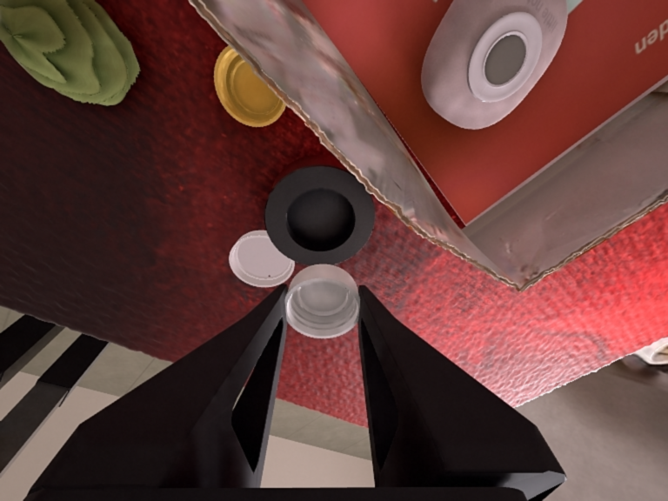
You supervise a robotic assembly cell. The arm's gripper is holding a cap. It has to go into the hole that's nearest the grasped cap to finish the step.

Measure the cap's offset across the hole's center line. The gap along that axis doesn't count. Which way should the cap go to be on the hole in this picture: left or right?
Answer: right
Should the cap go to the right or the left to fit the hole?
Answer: It should go to the right.
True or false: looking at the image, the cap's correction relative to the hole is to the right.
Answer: True
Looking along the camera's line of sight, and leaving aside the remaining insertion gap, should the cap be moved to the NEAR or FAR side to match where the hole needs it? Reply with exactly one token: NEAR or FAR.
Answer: NEAR
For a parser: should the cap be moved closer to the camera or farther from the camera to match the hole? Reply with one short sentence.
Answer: It should be moved closer to the camera.
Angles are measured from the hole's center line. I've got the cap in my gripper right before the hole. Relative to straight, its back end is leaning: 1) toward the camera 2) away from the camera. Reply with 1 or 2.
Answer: 1
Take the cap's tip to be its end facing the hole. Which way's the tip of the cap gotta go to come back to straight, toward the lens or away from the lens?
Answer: Toward
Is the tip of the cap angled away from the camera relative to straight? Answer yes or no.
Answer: yes
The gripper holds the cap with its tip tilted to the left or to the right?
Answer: The tip is tilted to the right.
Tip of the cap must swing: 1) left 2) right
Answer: 1
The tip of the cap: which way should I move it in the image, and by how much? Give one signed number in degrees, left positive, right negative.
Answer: 4.3°
